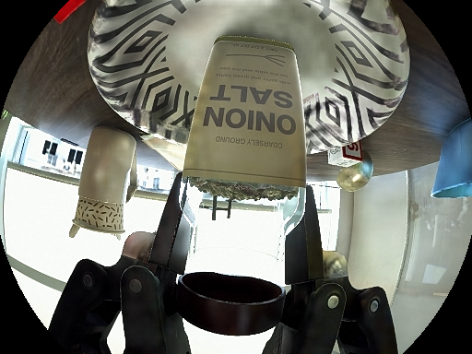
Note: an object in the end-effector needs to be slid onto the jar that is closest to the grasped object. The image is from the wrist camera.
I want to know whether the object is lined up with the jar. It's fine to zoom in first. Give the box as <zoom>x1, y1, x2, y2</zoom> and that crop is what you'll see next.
<zoom>70, 134, 290, 354</zoom>
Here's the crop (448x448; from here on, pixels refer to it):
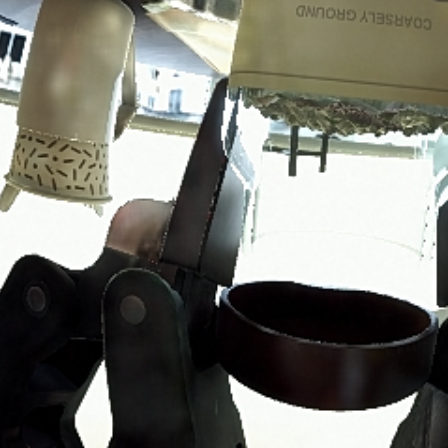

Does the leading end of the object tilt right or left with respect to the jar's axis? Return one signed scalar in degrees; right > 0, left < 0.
2

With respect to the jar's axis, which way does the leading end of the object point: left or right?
right

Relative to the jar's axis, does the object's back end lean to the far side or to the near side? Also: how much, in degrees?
10 deg to the near side

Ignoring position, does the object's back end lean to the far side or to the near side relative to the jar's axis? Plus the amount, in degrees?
10 deg to the near side
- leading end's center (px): (329, 306)
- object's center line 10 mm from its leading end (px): (323, 348)
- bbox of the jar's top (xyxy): [240, 230, 431, 289]
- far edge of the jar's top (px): (338, 231)
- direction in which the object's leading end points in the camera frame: [0.13, -0.93, 0.34]

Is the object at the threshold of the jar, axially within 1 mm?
no
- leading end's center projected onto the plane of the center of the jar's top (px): (334, 257)
